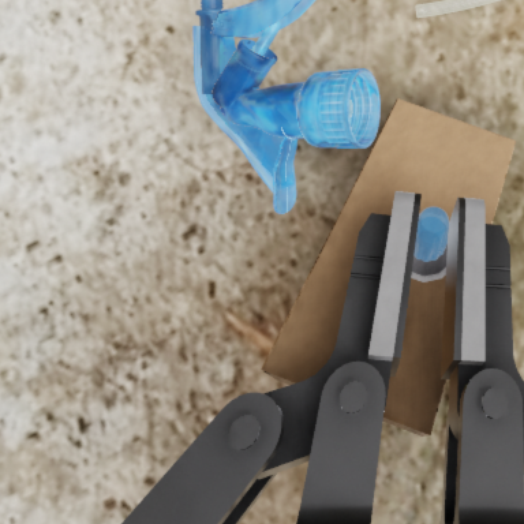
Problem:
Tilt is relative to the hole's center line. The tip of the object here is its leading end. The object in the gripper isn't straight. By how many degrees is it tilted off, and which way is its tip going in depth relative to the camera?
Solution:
5°, tip toward the camera

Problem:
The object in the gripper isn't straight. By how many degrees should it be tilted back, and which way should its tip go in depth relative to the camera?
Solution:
5°, tip away from the camera
